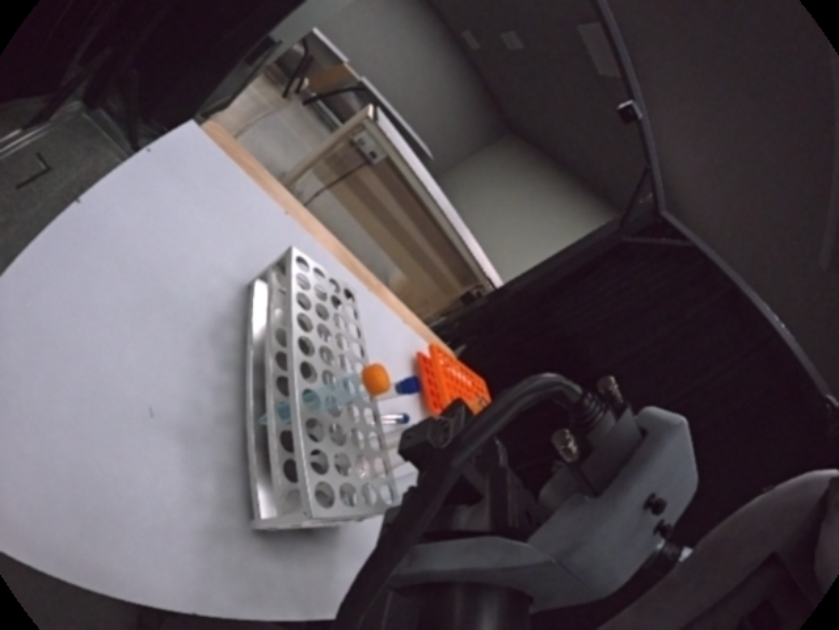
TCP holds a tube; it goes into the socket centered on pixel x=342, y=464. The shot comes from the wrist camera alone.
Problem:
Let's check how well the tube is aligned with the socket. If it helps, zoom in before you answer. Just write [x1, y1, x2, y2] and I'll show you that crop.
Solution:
[290, 400, 430, 540]
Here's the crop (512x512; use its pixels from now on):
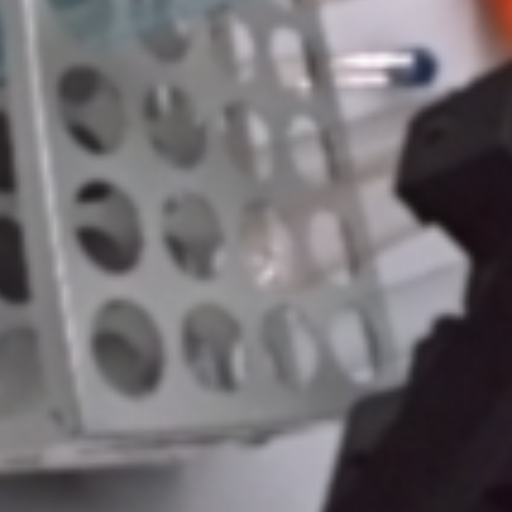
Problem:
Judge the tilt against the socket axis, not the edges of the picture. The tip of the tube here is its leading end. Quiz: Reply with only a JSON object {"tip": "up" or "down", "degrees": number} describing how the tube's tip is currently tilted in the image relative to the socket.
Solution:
{"tip": "down", "degrees": 6.6}
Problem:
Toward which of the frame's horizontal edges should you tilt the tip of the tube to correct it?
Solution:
Toward the top edge
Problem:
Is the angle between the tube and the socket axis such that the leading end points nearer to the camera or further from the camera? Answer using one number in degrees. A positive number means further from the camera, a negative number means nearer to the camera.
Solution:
-2.9
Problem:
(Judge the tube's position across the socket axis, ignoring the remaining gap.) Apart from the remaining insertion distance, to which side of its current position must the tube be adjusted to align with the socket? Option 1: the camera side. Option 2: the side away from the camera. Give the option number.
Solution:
2
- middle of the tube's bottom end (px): [253, 267]
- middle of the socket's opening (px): [194, 236]
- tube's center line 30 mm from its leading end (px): [377, 207]
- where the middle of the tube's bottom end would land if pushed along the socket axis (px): [189, 286]
